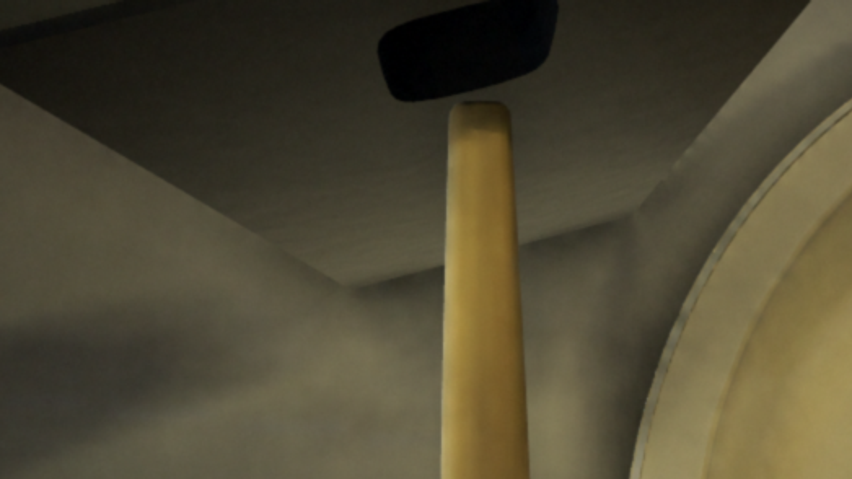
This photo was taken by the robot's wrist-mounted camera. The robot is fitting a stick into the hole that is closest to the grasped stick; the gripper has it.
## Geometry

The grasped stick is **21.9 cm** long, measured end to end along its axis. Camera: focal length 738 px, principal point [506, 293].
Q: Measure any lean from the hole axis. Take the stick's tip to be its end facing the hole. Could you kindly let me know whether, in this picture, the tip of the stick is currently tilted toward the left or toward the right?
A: The tip is tilted toward the right.
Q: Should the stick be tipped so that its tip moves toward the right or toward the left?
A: Its tip should move toward the left.
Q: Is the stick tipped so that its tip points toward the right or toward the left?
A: Its tip points toward the right.
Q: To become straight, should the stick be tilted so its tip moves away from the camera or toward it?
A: It should be tilted so its tip moves toward the camera.
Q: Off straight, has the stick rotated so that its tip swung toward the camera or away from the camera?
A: Away from the camera
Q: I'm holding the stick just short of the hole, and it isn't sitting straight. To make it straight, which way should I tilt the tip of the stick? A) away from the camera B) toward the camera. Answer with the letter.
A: B
